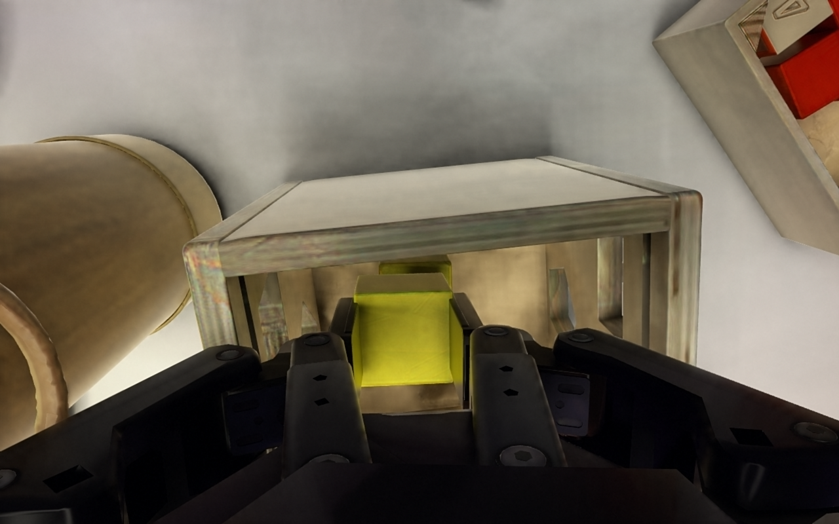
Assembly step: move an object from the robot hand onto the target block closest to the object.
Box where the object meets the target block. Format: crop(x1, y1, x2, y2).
crop(300, 200, 500, 400)
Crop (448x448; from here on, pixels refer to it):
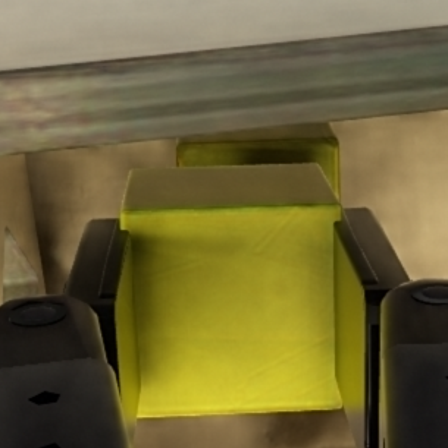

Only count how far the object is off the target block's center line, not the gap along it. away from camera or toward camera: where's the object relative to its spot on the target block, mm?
toward camera, 4 mm

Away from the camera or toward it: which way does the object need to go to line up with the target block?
away

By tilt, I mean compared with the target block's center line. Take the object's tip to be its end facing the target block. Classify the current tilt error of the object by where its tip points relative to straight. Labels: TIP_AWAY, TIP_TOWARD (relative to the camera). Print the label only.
TIP_AWAY

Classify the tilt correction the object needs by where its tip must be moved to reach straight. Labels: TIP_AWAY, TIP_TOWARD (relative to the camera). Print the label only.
TIP_TOWARD

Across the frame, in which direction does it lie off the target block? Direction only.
left

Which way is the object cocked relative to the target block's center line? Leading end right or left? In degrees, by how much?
Left, 1 degree

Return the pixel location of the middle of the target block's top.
(260, 219)

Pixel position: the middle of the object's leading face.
(226, 255)

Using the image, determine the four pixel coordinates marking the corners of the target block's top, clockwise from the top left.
(174, 145), (340, 138), (342, 290), (182, 298)

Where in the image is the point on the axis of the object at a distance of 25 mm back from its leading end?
(232, 305)

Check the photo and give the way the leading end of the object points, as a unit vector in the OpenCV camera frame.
[-0.07, -0.18, 0.98]

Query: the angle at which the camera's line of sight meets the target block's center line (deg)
19 degrees

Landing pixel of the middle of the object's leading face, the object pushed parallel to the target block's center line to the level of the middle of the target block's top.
(223, 200)

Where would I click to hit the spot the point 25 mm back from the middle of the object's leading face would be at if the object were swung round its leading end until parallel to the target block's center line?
(230, 319)
